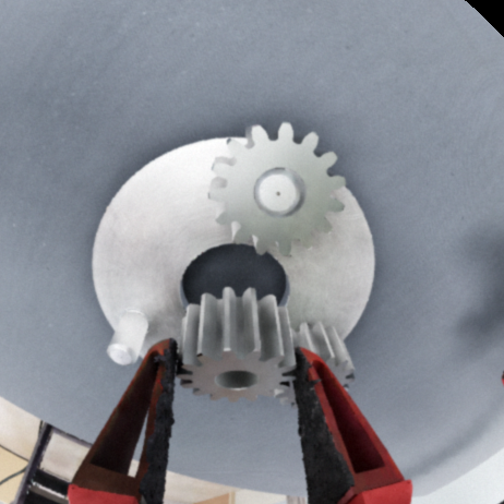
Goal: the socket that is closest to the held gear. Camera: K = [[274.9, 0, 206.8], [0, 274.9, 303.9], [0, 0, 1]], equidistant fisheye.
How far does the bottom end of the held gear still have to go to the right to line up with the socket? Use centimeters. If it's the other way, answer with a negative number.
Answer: 0.00

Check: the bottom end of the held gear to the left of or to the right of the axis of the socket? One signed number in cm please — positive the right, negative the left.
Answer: 0.00

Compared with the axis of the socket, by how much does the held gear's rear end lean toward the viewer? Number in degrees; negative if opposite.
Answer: -13

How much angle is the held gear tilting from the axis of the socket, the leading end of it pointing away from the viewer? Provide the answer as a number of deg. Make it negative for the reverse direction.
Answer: -13

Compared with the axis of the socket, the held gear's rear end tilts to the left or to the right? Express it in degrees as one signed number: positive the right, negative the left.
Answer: -1

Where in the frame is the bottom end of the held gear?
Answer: (236, 323)

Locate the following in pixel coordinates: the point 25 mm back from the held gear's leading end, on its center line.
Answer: (236, 380)

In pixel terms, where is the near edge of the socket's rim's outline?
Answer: (232, 243)

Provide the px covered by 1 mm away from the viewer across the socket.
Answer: 1.8

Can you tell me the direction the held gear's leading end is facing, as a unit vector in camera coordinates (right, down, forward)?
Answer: [0.05, -0.75, 0.66]

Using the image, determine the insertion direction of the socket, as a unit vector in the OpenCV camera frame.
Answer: [0.06, -0.58, 0.81]

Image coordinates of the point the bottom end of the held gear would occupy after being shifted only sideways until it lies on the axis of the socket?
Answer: (236, 323)

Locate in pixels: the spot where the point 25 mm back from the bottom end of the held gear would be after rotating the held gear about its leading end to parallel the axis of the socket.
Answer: (237, 371)

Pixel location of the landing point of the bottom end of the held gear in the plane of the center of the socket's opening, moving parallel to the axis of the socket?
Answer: (234, 295)
